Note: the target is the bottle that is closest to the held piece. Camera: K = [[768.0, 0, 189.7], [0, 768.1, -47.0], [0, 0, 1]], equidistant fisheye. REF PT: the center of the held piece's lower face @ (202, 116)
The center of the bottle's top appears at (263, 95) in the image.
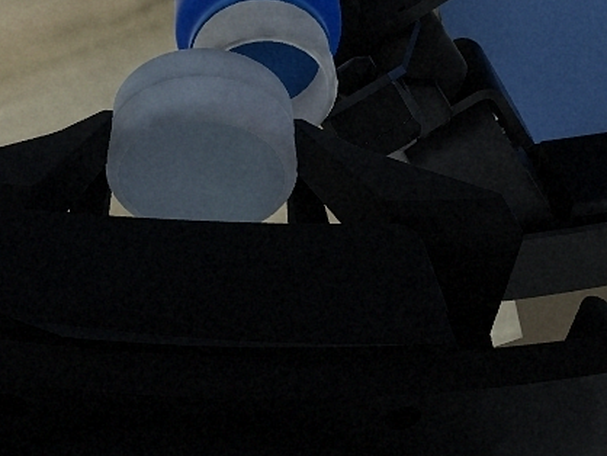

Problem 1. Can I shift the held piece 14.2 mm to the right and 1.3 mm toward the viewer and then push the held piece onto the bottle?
No. Swing the held piece's tail end 5 deg toward the viewer, pivoting on its leading end. Then make that move, and push it straight on.
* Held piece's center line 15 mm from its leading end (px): (201, 163)
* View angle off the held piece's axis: 43 deg
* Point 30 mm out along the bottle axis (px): (270, 183)
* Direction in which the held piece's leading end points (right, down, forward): [0.03, -0.51, 0.86]

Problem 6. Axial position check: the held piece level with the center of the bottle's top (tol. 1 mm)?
No
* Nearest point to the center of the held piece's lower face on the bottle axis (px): (264, 110)
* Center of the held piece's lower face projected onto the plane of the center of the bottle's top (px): (203, 101)
